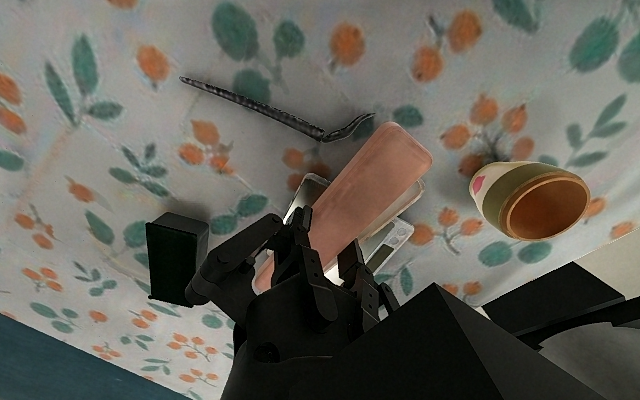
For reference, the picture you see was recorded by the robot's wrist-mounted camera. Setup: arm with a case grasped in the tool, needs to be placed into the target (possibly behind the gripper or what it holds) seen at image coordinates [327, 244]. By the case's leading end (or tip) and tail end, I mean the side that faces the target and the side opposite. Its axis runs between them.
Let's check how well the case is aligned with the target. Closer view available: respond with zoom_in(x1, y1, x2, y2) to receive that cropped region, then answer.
zoom_in(100, 10, 460, 370)
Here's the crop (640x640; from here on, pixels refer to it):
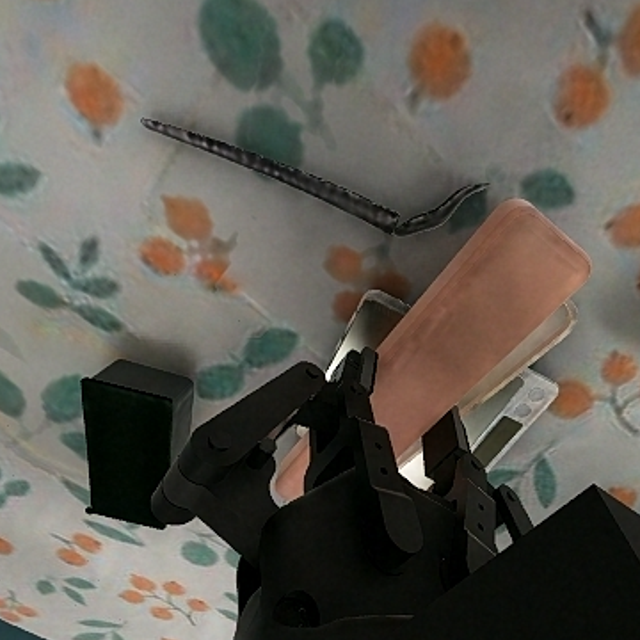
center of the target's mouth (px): (404, 416)
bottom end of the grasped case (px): (403, 381)
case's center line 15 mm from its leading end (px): (402, 399)
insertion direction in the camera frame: [0.04, -0.44, 0.90]
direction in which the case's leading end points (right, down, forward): [0.06, -0.47, 0.88]
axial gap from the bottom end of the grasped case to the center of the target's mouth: 4.4 mm
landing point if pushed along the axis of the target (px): (403, 376)

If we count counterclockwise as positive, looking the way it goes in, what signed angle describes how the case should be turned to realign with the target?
-5°

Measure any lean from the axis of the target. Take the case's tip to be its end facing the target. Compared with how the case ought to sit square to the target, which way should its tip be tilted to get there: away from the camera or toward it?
Away from the camera

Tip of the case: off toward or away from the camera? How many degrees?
Toward, 2°

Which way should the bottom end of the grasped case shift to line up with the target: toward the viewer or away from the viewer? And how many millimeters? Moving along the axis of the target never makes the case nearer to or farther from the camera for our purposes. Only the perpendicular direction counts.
25.8 mm away

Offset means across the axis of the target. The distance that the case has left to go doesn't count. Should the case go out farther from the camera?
Yes
